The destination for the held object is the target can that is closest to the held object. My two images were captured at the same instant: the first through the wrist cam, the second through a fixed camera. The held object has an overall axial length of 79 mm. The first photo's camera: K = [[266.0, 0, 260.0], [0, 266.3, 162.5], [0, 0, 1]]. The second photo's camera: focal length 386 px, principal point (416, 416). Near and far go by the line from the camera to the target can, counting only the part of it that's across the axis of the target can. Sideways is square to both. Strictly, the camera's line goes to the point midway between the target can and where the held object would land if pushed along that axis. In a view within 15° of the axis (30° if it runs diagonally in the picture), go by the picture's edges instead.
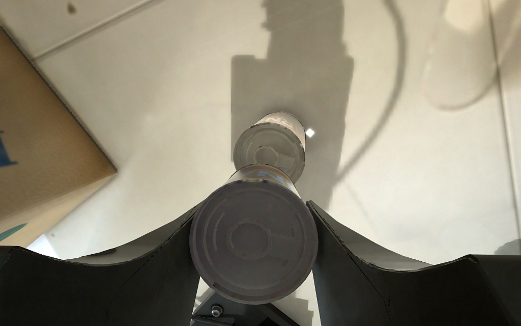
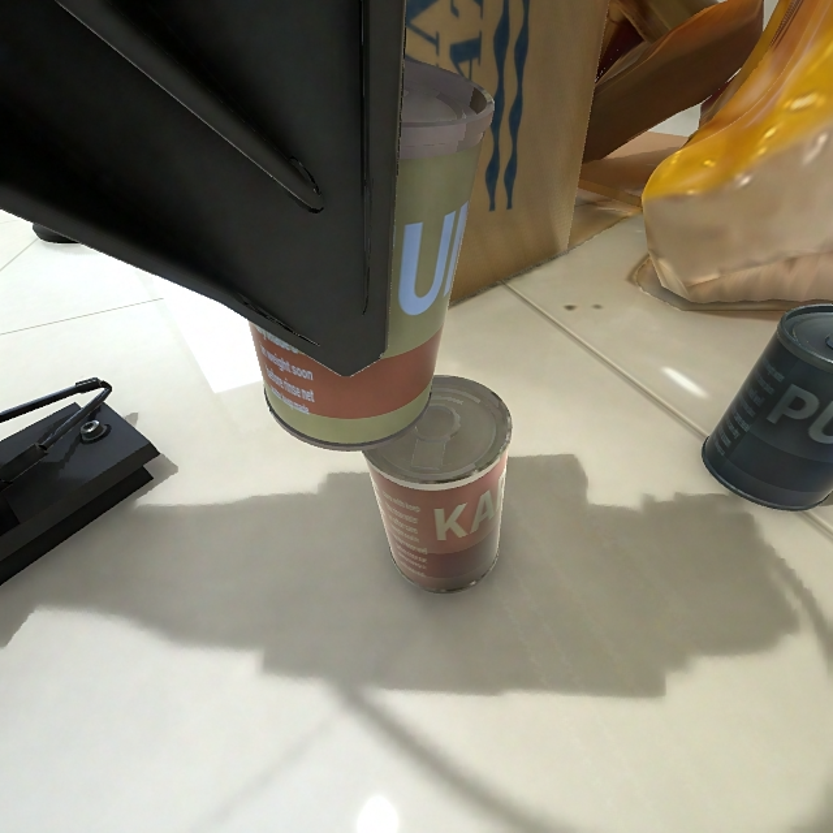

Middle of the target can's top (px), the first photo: (268, 159)
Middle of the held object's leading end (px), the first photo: (259, 200)
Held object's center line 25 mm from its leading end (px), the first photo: (258, 209)
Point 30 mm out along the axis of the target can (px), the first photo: (261, 171)
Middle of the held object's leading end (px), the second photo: (350, 384)
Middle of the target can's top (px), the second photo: (433, 421)
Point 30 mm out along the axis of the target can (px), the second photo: (427, 348)
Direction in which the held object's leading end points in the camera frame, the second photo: [-0.12, 0.63, 0.77]
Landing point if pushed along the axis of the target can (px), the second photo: (359, 419)
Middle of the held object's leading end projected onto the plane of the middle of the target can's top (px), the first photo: (263, 192)
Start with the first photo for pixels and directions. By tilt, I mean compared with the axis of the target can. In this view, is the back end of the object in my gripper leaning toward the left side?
No
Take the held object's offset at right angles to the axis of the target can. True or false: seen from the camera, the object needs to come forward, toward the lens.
True
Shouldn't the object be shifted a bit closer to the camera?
Yes
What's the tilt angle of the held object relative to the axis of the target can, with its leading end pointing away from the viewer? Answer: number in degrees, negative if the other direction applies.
14
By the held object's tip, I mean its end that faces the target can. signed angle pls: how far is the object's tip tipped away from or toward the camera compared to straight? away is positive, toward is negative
+14°
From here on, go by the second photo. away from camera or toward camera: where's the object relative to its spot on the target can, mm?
away from camera, 7.3 mm
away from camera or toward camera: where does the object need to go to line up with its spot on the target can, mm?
toward camera, 7.3 mm
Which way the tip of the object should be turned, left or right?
It should be turned to the right.
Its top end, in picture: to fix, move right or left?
left
